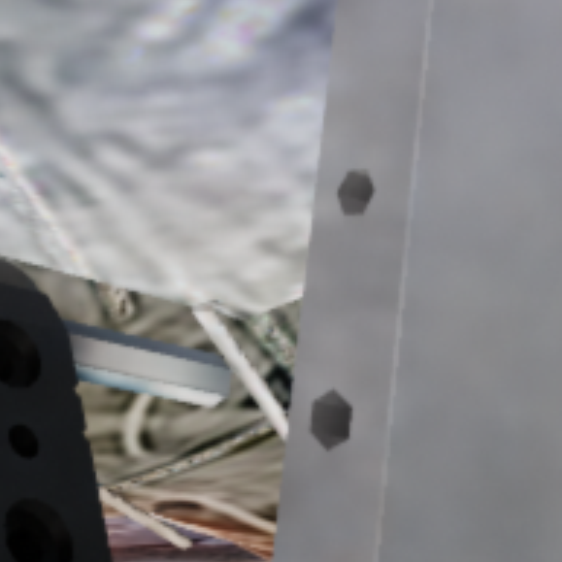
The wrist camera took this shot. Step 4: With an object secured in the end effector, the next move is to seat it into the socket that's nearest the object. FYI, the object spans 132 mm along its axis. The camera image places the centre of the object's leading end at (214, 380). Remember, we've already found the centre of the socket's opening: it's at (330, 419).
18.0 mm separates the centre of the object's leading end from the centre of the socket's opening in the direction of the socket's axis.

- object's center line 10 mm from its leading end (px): (147, 366)
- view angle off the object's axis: 48°
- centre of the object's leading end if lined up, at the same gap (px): (213, 396)
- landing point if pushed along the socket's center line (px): (331, 404)
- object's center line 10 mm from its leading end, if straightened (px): (144, 366)
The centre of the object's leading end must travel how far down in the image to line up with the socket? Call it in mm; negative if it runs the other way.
1.8
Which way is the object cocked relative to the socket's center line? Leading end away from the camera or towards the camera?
away
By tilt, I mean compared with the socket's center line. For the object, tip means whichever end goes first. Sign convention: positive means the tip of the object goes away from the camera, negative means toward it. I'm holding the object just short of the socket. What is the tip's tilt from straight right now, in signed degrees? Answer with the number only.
3
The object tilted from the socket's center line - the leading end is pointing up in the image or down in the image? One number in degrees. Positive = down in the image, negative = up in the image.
1
